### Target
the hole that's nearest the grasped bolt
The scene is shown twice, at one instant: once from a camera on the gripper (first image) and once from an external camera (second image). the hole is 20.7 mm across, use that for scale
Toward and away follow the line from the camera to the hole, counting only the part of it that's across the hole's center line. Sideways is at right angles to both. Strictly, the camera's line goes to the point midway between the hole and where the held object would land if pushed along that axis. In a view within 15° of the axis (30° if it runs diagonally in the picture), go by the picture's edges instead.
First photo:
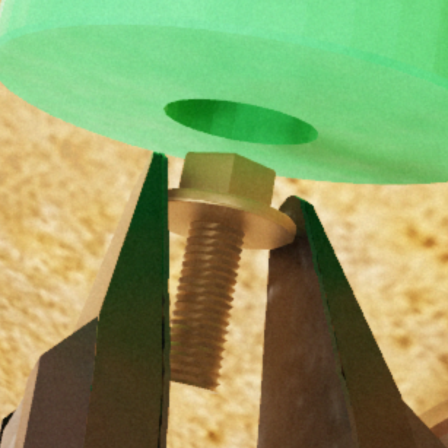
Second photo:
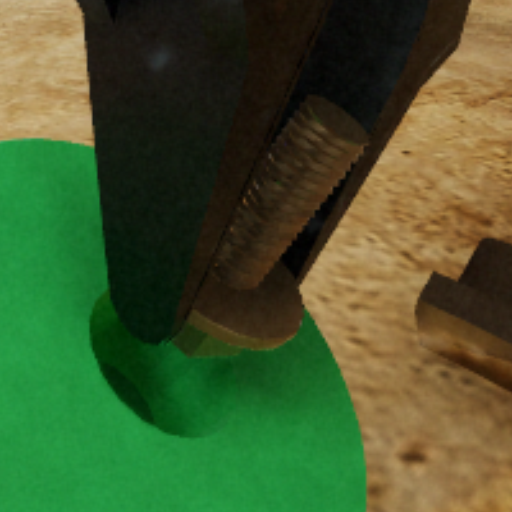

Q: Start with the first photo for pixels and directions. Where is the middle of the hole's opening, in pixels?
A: [239, 123]
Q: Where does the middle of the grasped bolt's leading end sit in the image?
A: [227, 168]
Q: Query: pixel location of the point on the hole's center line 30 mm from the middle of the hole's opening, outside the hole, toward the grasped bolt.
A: [199, 352]
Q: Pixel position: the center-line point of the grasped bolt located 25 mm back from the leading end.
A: [192, 364]
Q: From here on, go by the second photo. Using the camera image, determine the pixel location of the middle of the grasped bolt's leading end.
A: [189, 317]
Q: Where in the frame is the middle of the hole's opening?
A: [167, 356]
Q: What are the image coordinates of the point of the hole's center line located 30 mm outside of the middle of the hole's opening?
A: [355, 191]
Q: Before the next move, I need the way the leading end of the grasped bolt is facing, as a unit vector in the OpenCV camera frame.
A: [-0.48, 0.65, 0.59]
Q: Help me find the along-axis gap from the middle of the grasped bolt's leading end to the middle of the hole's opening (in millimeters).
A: 6.6 mm
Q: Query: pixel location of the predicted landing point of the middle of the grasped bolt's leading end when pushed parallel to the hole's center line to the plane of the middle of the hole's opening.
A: [155, 348]
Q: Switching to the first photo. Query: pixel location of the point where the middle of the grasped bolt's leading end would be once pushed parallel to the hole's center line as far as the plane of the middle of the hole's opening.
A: [236, 119]
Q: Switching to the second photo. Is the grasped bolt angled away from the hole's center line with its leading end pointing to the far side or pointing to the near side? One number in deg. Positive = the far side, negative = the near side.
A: +0.7
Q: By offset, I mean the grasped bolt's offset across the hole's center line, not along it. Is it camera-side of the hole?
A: Yes.
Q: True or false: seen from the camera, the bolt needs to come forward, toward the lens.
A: False
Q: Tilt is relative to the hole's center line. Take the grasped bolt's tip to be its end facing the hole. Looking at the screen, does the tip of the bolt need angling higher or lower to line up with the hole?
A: Higher
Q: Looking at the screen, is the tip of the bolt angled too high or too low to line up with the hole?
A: Too low
